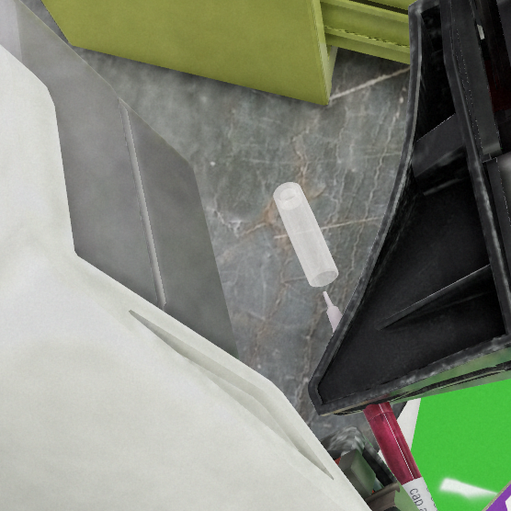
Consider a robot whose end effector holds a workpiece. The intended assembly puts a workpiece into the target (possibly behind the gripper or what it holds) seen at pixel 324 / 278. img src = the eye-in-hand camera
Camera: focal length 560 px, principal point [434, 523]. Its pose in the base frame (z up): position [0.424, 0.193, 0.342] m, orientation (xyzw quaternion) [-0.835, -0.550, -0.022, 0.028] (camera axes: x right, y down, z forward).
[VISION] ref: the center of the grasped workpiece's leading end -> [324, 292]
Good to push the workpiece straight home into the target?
Yes. It's lined up and straight, so push it straight in.
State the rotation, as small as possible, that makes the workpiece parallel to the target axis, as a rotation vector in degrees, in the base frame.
[0, 1, -1]
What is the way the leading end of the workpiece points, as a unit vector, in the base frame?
[-1.00, -0.01, -0.02]
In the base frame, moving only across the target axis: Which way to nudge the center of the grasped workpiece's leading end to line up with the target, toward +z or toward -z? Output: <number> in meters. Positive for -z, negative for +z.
-0.001
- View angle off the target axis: 64.6°
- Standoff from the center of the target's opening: 0.004 m
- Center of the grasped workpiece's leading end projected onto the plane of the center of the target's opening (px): [319, 281]
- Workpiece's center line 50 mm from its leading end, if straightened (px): [378, 418]
